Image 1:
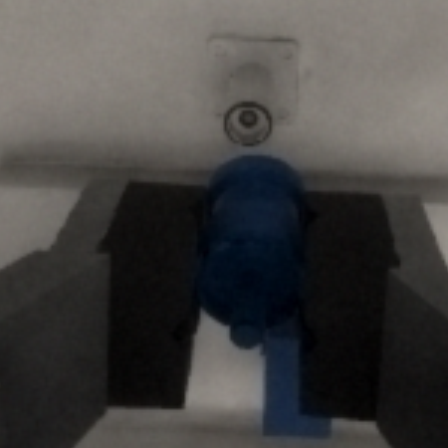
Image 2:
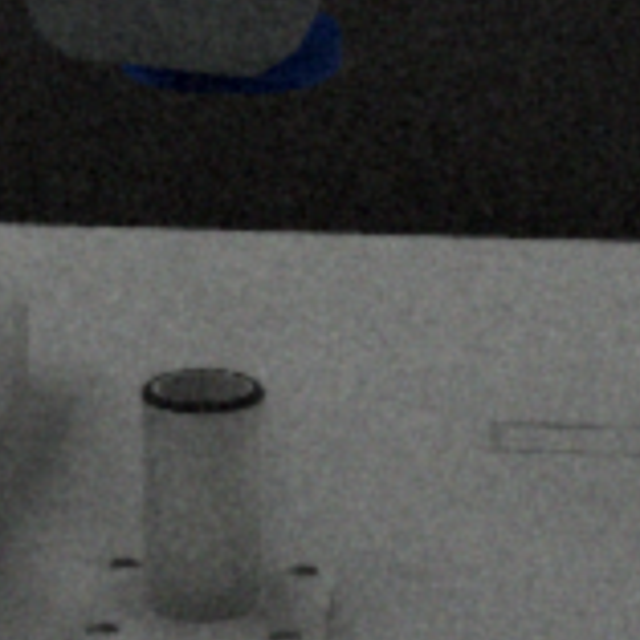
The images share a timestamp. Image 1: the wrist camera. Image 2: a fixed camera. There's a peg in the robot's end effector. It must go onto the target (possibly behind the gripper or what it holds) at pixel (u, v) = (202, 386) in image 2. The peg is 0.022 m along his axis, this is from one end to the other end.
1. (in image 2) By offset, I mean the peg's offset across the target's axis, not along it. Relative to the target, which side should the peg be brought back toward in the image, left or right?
Left
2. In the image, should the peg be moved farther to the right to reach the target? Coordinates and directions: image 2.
No
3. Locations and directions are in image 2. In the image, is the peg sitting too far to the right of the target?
Yes
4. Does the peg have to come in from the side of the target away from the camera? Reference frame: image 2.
No
